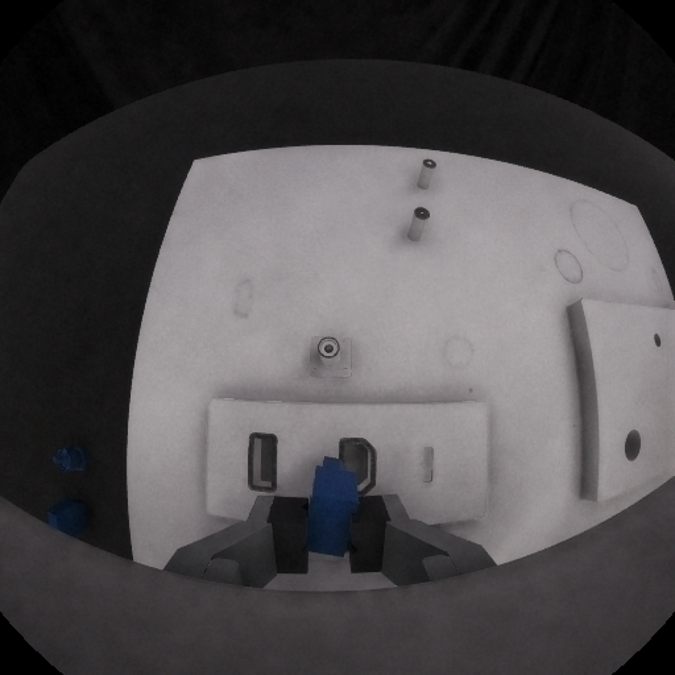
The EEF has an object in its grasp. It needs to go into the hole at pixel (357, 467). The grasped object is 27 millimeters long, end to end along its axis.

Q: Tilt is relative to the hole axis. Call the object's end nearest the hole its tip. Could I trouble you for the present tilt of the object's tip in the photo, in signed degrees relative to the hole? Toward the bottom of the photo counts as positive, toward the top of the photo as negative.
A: -20°
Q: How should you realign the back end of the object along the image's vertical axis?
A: Tilt it up
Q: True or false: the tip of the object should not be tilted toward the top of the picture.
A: True
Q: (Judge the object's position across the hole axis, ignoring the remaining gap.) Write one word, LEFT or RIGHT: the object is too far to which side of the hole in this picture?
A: LEFT
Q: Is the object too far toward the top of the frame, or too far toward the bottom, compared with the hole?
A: Too far toward the bottom
